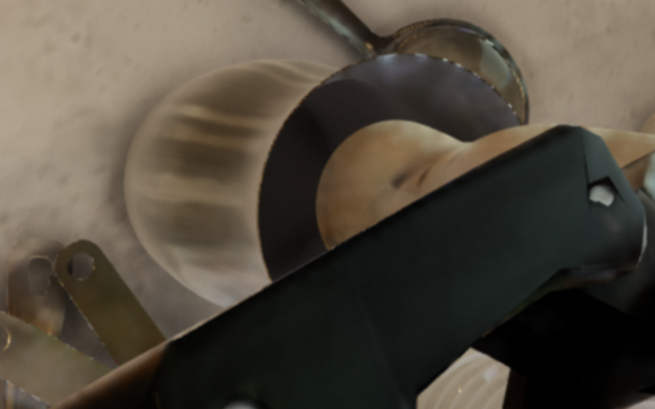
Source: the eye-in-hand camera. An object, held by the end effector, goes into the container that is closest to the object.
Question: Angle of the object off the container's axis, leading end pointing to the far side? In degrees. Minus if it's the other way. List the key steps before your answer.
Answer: Leading end at (394, 203)
10 mm back along its center line: (406, 205)
If it were straight, that would be at (410, 206)
The difference has a component of 3.7 px to the near side
At about 3.68 px/mm, that's 3.7 / 3.68 = 1.0 mm
Its rear end leans asin(1.0 / 10) = 6° that way, so its leading end points to the far side
Answer: 6
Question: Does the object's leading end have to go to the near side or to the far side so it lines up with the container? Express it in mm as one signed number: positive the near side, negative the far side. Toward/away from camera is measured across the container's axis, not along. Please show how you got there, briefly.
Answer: Leading end at (394, 203), container at (406, 208)
Gap along the axis ≈ 2.9 mm
Pushed straight in, it lands at (389, 203)
Its miss has a component of 17.3 px to the near side
Scale that way ≈ 3.55 px/mm
Offset = 17.3 / 3.55 = 4.9 mm
Answer: -4.9
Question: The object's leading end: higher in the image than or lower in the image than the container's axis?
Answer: Higher
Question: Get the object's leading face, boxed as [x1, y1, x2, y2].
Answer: [314, 121, 471, 287]
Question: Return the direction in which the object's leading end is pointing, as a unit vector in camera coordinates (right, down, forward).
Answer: [-0.29, 0.09, 0.95]
